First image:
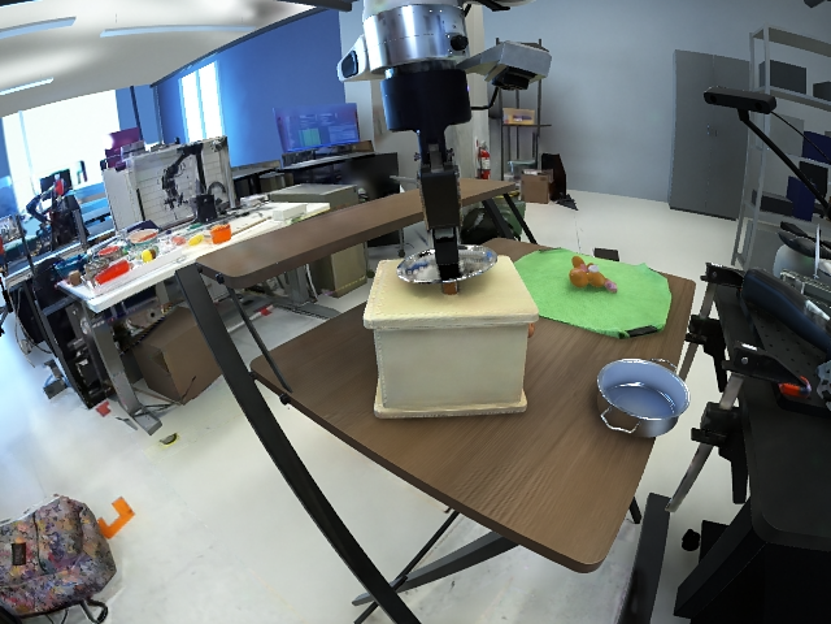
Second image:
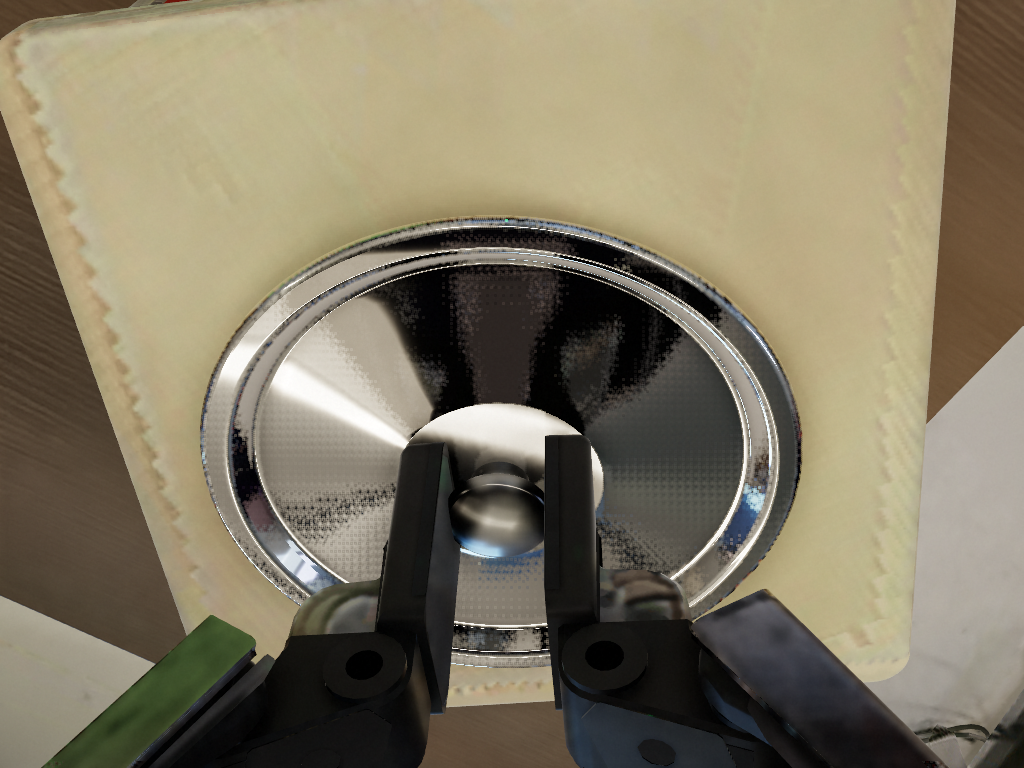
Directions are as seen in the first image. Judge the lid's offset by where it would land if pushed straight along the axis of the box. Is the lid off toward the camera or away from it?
away
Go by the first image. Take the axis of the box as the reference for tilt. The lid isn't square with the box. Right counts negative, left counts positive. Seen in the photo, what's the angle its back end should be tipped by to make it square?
-7°
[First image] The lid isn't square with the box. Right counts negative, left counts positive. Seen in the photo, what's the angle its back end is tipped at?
7°
